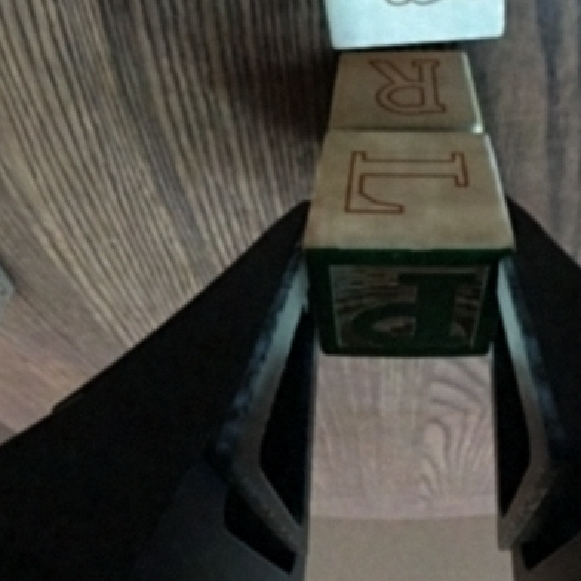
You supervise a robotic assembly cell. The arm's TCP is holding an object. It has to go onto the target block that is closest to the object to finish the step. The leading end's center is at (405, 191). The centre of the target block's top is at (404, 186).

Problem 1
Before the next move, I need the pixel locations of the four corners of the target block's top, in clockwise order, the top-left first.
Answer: (325, 129), (484, 128), (471, 231), (338, 231)

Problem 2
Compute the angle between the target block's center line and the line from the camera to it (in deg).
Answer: 45

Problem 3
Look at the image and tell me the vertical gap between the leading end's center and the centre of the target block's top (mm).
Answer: 3.2

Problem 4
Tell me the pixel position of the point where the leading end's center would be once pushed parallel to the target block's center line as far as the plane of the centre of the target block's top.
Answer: (405, 179)

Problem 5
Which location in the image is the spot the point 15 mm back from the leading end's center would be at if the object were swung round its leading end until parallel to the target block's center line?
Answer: (406, 250)

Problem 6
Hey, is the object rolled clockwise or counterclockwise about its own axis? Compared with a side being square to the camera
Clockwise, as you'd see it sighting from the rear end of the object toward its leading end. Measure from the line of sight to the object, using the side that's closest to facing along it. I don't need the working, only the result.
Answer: clockwise

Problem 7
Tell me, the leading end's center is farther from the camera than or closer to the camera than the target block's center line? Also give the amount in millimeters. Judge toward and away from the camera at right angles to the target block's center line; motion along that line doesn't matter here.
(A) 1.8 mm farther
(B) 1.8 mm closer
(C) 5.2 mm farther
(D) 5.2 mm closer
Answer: B

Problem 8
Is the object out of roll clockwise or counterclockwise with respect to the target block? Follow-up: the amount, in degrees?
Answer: 1° clockwise

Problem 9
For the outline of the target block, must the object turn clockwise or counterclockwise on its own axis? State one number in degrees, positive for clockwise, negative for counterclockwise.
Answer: -1

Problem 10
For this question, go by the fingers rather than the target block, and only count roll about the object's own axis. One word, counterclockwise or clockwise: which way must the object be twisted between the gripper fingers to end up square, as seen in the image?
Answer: counterclockwise

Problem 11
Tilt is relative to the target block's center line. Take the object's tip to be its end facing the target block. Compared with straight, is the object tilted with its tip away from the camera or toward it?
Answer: It's tilted with its tip away from the camera.

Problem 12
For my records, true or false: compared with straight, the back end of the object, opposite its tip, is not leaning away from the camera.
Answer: True

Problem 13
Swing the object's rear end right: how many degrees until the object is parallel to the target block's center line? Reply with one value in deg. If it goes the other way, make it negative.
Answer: 0
